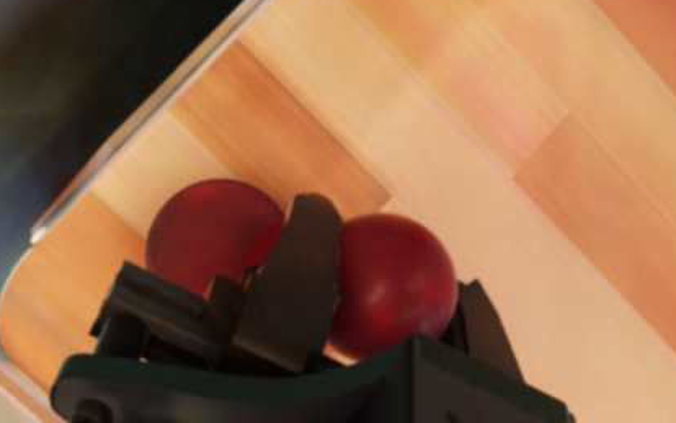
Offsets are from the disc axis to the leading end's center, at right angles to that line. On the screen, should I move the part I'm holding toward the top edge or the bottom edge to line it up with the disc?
top
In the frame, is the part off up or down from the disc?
down
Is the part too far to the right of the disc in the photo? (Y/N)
Y
